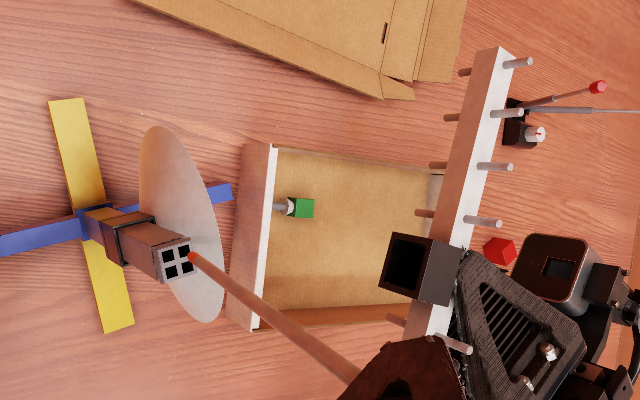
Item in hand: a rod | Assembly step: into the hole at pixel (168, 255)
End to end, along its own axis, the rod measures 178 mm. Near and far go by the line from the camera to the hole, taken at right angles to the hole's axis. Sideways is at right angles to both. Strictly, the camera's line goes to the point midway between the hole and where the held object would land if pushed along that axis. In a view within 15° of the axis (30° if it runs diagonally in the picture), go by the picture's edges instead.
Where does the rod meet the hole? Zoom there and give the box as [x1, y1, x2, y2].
[140, 200, 240, 300]
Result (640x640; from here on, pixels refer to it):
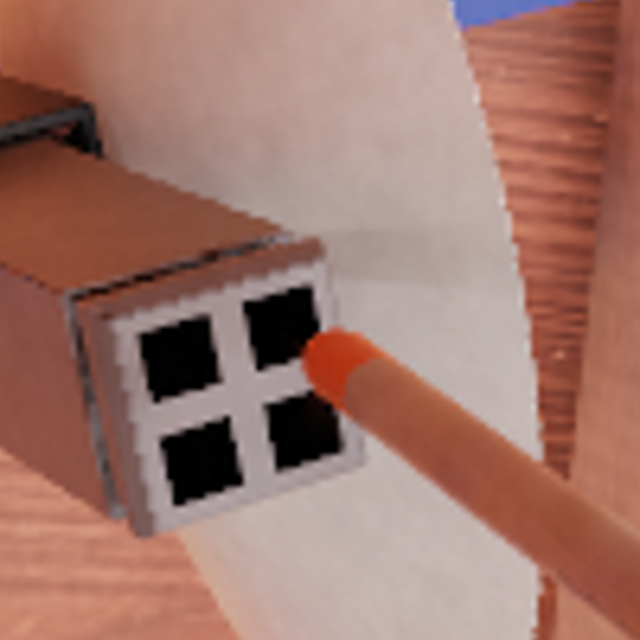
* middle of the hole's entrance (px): (179, 358)
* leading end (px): (320, 349)
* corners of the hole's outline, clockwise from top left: (135, 333), (208, 312), (223, 383), (150, 404)
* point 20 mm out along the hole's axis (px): (261, 406)
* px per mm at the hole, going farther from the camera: 11.9
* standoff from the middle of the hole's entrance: 17.0 mm
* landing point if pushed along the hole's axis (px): (249, 312)

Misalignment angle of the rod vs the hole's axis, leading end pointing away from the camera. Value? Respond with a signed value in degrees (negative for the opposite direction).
+1

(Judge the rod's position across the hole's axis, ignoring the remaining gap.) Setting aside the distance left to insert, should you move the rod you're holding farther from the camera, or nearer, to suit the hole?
Nearer

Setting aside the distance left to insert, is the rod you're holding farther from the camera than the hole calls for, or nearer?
Farther

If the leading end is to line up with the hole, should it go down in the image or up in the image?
down

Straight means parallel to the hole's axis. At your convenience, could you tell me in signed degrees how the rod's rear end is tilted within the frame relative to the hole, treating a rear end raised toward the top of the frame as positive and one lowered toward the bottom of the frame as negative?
-3°

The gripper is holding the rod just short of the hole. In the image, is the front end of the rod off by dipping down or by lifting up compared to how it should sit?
up
